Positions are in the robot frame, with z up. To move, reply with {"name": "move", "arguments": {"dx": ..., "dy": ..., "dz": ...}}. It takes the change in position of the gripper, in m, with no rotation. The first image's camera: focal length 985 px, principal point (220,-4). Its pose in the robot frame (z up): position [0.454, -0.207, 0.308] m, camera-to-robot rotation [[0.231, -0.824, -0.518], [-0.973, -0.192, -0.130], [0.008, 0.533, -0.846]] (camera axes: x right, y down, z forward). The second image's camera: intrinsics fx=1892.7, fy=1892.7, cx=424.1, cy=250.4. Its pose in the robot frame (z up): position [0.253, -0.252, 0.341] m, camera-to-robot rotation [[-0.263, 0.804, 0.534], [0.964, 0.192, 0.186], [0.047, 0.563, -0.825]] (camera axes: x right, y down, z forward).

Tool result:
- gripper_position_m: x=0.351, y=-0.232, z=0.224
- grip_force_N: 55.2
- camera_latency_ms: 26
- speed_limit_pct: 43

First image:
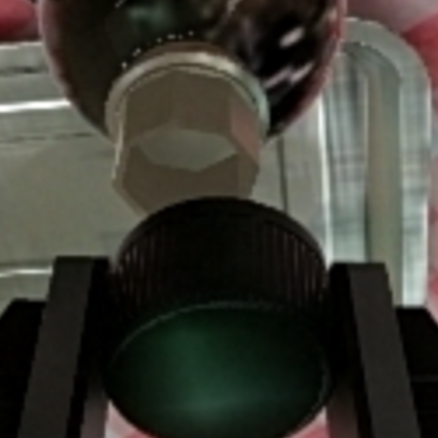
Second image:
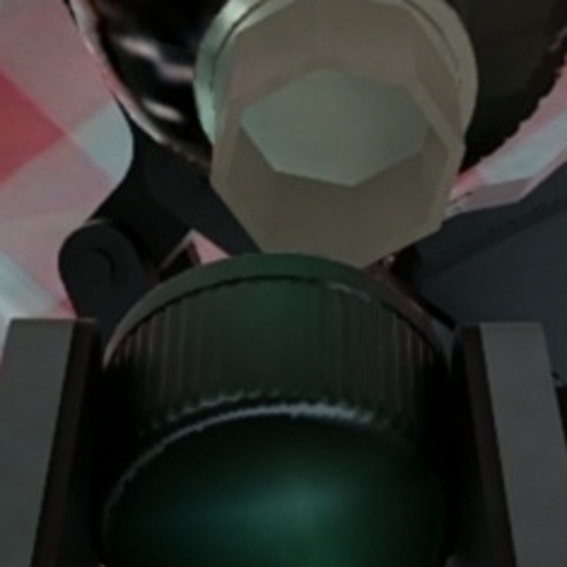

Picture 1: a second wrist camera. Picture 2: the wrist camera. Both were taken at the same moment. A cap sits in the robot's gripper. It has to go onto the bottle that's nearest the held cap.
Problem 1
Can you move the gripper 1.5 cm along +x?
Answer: {"name": "move", "arguments": {"dx": 0.015, "dy": 0.000, "dz": 0.000}}
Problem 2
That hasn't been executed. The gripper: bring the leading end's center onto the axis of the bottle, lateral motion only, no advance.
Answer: {"name": "move", "arguments": {"dx": -0.007, "dy": 0.004, "dz": 0.000}}
